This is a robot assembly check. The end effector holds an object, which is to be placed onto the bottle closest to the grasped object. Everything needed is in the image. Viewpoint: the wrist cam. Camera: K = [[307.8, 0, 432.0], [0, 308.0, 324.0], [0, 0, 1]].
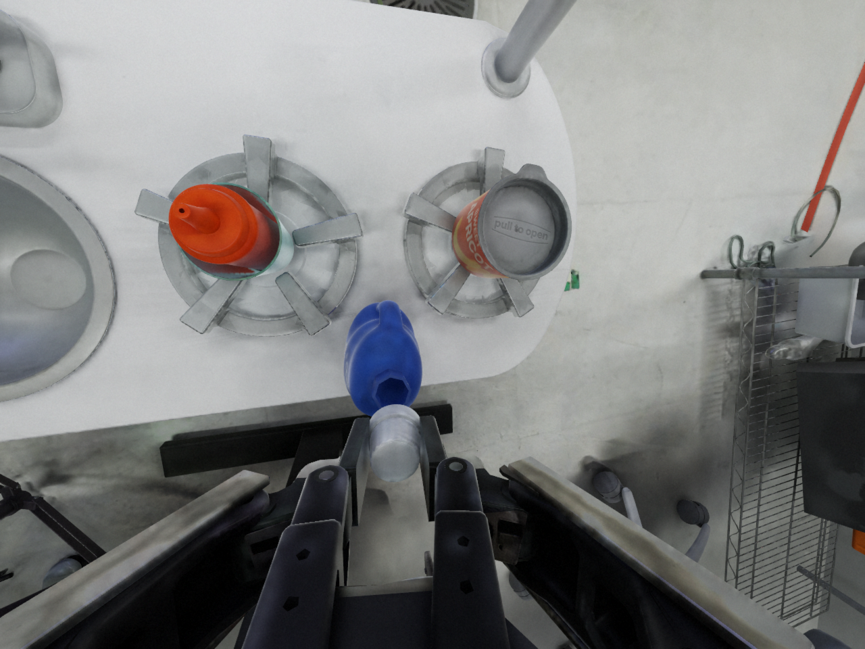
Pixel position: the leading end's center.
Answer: [395, 428]

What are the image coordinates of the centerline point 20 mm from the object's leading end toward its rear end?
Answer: [395, 455]

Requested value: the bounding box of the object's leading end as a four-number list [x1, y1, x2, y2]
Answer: [367, 403, 422, 452]

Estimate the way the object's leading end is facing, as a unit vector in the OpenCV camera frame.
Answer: [-0.11, -0.21, 0.97]

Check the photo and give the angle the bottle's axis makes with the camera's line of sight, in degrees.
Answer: 21°

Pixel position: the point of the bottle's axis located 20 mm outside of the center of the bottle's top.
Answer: [397, 409]

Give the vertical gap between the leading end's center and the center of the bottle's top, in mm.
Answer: 16 mm

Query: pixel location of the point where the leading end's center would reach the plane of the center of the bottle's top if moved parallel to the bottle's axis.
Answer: [391, 414]

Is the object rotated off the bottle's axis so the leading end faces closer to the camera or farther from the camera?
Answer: Closer

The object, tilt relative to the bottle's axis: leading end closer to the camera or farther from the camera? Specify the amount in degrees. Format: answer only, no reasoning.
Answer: Closer, 2°

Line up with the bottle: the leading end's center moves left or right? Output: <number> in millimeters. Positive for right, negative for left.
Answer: 3

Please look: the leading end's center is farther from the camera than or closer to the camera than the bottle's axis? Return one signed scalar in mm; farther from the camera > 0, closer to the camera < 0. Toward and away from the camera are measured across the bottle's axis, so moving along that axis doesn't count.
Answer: 10

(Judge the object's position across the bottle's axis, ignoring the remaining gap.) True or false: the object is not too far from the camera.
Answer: False

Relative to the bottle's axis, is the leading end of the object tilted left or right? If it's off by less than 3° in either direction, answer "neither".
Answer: Right

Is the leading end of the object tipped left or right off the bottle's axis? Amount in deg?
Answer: Right, 8°
